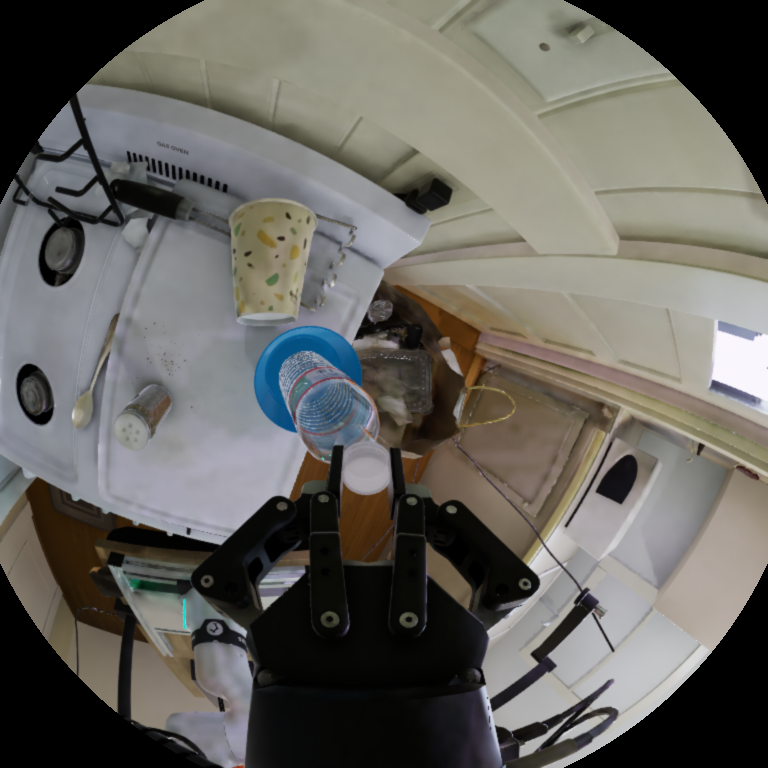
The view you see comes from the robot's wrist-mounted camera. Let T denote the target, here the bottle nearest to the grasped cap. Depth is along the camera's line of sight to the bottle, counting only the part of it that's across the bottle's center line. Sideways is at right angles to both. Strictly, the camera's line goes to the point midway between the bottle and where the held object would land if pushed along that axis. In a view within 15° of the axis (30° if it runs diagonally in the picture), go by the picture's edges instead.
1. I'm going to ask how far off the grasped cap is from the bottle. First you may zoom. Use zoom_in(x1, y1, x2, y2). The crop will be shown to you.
zoom_in(320, 420, 420, 520)
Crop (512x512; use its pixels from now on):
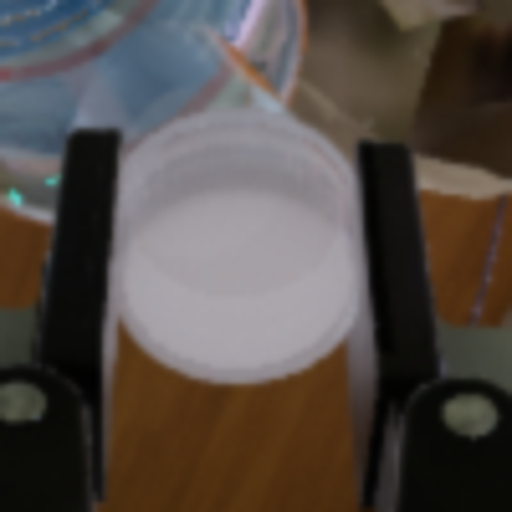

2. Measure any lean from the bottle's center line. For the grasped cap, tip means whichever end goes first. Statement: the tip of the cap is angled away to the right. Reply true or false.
true

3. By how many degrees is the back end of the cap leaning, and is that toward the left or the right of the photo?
18°, toward the left.

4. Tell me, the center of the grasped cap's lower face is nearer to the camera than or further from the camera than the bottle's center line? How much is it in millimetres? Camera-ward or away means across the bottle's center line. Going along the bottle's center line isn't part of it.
Further, 1 mm
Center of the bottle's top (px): (207, 171)
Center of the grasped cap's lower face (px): (236, 214)
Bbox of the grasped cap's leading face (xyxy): [110, 107, 360, 313]
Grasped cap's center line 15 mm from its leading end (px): (238, 293)
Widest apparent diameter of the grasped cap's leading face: 250 px
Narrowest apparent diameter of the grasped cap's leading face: 205 px
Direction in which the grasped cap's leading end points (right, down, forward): [-0.07, -0.32, 0.95]
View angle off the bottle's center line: 36°
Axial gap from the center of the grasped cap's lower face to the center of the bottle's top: 9 mm
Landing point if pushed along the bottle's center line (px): (208, 176)
